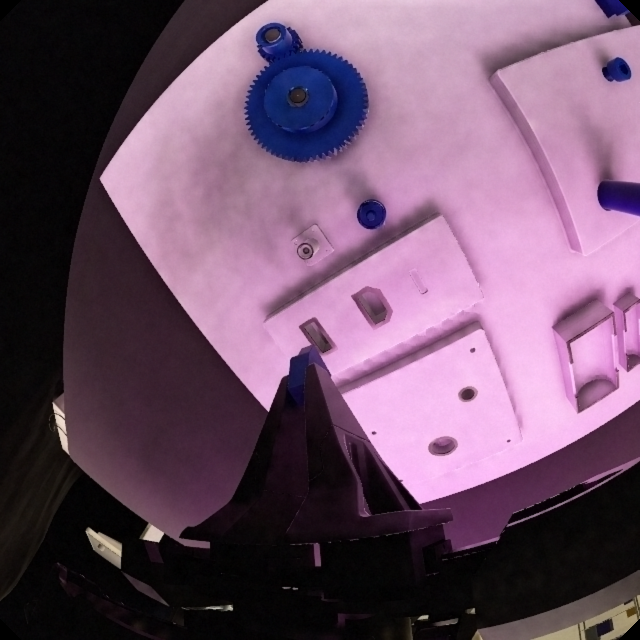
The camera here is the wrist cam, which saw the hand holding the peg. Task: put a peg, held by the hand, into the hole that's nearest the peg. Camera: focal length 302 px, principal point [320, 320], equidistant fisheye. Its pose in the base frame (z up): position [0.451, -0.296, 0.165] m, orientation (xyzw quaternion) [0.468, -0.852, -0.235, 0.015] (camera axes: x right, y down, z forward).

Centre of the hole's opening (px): [318, 337]
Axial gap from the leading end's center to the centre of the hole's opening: 32.2 mm

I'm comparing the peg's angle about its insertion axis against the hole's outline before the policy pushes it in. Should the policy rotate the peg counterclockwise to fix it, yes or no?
Yes.

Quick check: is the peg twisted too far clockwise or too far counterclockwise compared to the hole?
clockwise

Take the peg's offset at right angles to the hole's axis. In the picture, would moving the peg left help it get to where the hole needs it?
Yes

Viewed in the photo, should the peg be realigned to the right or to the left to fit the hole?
Left

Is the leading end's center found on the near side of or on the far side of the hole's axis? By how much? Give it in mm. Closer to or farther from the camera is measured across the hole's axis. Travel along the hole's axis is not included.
Near side, 6.3 mm

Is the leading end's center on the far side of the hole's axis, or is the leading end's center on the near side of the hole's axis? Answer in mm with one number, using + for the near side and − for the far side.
+6.3

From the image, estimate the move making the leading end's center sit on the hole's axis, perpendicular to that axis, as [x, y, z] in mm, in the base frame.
[-0.5, 7.5, 0.0]
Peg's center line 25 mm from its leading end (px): [303, 394]
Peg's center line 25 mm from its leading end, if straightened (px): [304, 395]
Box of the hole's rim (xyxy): [303, 321, 333, 353]
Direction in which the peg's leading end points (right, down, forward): [0.20, -0.40, 0.89]
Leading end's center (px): [316, 362]
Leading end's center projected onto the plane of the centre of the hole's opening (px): [328, 331]

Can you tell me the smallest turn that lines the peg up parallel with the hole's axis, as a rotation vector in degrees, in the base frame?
[0, -1, 0]
